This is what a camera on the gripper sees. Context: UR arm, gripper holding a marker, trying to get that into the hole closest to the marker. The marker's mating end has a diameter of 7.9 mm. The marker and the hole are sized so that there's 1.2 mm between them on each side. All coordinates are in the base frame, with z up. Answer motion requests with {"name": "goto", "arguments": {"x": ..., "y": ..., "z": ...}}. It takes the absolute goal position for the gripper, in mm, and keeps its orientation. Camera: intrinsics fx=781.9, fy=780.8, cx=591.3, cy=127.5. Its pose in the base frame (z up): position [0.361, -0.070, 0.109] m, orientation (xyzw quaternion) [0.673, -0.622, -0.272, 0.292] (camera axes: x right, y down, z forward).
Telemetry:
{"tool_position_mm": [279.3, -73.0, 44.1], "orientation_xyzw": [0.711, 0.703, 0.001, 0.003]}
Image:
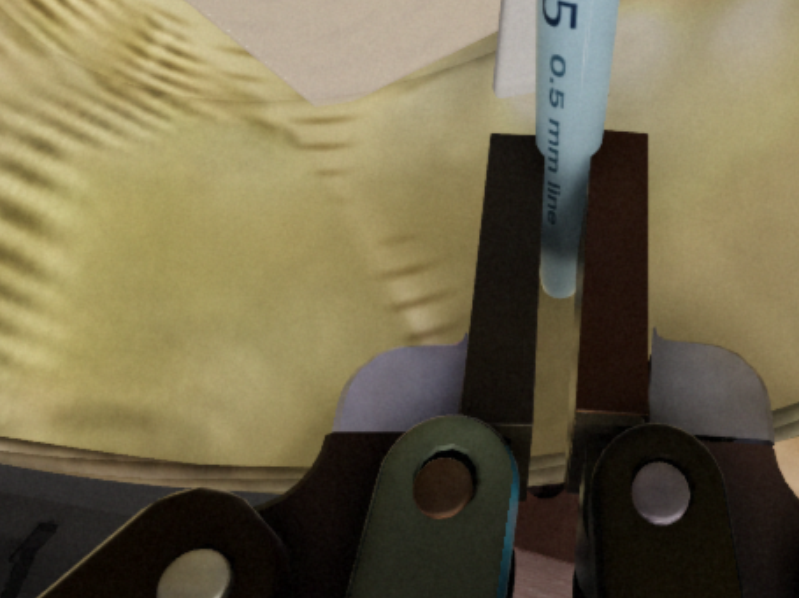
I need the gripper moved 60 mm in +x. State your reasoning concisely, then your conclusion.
Now at [279.3, -73.0, 44.1]
Move by [60.0, 0.0, 0.0]
x: 279.3 + 60.0 = 339.3
y: -73.0 + 0.0 = -73.0
z: 44.1 + 0.0 = 44.1
So: {"name": "goto", "arguments": {"x": 339.3, "y": -73.0, "z": 44.1}}
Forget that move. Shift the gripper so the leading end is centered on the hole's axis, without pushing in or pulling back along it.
{"name": "goto", "arguments": {"x": 279.3, "y": -73.4, "z": 46.5}}
